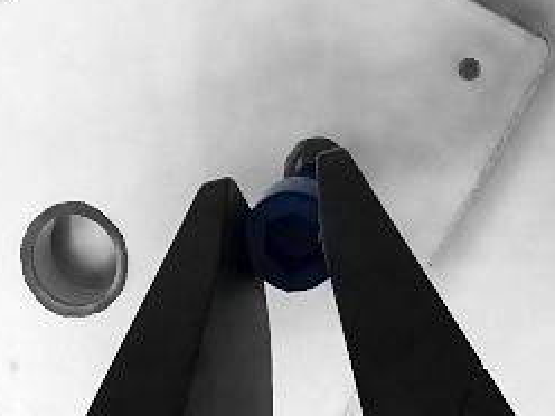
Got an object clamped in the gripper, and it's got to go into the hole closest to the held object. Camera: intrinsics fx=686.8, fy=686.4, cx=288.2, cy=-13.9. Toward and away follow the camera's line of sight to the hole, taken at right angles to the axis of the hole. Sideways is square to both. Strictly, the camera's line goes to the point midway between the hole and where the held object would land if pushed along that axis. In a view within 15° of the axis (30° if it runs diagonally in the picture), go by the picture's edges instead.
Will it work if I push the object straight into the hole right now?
Yes. It's lined up and straight, so push it straight in.
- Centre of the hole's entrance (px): (319, 174)
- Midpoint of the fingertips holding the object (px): (278, 189)
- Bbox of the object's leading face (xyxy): [292, 160, 341, 210]
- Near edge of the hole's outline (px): (328, 150)
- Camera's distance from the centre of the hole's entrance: 12.5 cm
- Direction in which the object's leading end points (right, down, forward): [0.15, 0.03, 0.99]
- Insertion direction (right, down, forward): [0.15, 0.00, 0.99]
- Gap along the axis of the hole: 6 mm
